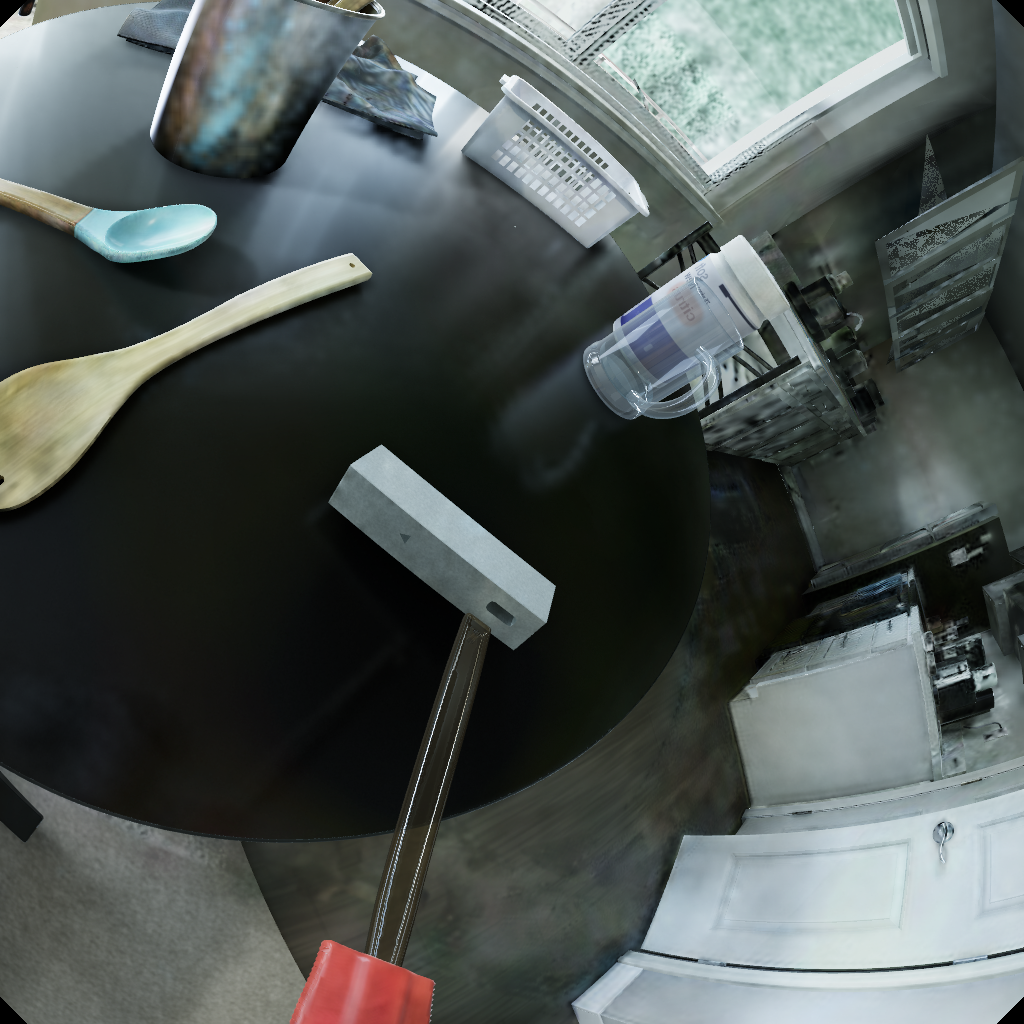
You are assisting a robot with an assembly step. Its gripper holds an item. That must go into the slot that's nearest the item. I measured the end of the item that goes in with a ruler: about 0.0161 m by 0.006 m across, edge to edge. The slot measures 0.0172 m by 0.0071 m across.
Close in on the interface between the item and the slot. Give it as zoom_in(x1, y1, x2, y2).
zoom_in(400, 570, 540, 710)
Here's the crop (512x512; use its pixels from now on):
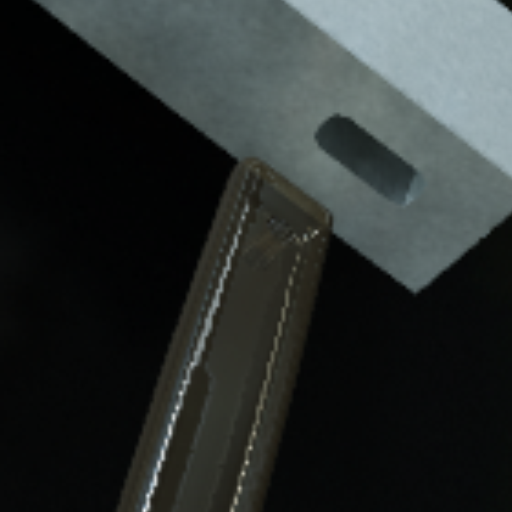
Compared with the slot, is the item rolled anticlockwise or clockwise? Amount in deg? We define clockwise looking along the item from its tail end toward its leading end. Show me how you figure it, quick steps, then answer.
Across its leading end, its midline runs from (239, 158) to (326, 222)
Matched to the slot, that would run from (239, 159) to (327, 222)
So it's rolled about 1° clockwise
So: Clockwise, 1°
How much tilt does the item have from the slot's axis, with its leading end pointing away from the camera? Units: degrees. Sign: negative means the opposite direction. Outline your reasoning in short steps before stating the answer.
Leading end at (283, 191)
50 mm back along its center line: (218, 419)
If it were straight, that would be at (171, 436)
The difference has a component of 30.7 px nearer to the camera
At about 5.59 px/mm, that's 30.7 / 5.59 = 5.5 mm
Its tail end leans asin(5.5 / 50) = 6° that way, so its leading end points further from the camera
So: 6
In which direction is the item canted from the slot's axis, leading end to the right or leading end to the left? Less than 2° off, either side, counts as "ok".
Left
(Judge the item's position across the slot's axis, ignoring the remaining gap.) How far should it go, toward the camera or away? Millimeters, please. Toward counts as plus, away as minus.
+9.5 mm
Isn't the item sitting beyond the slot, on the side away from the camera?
Yes
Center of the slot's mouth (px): (370, 160)
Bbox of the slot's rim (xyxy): [316, 116, 424, 203]
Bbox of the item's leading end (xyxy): [233, 150, 334, 231]
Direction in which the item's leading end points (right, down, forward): [0.09, -0.34, 0.94]
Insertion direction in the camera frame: [0.21, -0.40, 0.89]
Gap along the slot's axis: 1.9 mm
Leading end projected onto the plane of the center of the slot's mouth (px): (287, 183)
